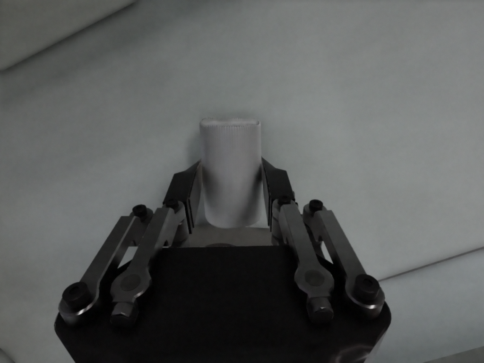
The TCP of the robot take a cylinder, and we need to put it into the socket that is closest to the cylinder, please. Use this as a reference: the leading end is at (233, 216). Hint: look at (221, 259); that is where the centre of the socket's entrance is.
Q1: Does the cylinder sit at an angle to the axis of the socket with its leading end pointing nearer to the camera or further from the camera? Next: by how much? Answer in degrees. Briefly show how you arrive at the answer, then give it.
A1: If it were straight, the cylinder would be seen about 61° from end-on
It's seen about 63° from end-on
Its tail end leans 63 - 61 = 2° further from the camera, so its leading end points nearer to the camera
Answer: 2° nearer
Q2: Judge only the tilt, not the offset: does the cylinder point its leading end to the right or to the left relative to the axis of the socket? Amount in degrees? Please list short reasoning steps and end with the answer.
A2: Leading end at (233, 216)
50 mm back along its center line: (230, 142)
If it were straight, that would be at (239, 143)
The difference has a component of 8.6 px to the left
At about 1.65 px/mm, that's 8.6 / 1.65 = 5.2 mm
Its tail end leans asin(5.2 / 50) = 6° that way, so its leading end points to the right
Answer: 6° right
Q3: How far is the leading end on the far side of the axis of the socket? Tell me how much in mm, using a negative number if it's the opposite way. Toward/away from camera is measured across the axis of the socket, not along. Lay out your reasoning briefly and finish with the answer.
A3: Leading end at (233, 216), socket at (221, 259)
Gap along the axis ≈ 30.8 mm
Pushed straight in, it lands at (230, 254)
Its miss has a component of 5.7 px further from the camera
Scale that way ≈ 0.89 px/mm
Offset = 5.7 / 0.89 = 6.4 mm
Answer: 6.4
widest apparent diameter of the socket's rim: 56 px
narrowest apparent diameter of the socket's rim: 36 px
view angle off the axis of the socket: 53°
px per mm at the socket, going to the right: 1.5
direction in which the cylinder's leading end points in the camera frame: [0.03, 0.94, 0.34]
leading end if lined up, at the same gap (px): (224, 220)
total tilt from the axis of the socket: 6°
